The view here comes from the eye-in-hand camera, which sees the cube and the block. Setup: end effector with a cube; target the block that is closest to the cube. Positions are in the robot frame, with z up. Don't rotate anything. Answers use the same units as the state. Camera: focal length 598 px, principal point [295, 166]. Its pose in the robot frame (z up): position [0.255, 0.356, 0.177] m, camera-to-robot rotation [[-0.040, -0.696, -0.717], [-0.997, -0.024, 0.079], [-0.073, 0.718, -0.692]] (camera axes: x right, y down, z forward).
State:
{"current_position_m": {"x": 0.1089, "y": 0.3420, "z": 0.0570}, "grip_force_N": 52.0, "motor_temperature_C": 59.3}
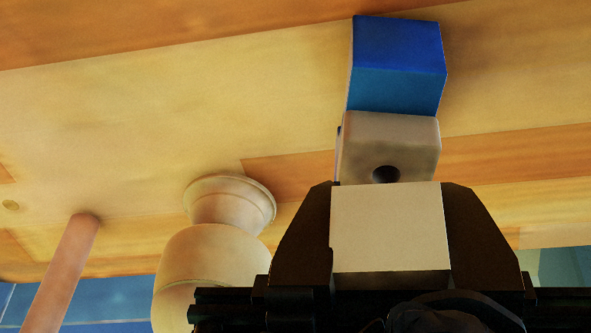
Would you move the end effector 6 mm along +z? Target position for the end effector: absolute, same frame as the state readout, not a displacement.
{"x": 0.1089, "y": 0.3420, "z": 0.0630}

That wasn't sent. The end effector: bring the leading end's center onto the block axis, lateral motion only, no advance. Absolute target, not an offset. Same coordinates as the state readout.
{"x": 0.1046, "y": 0.3414, "z": 0.0570}
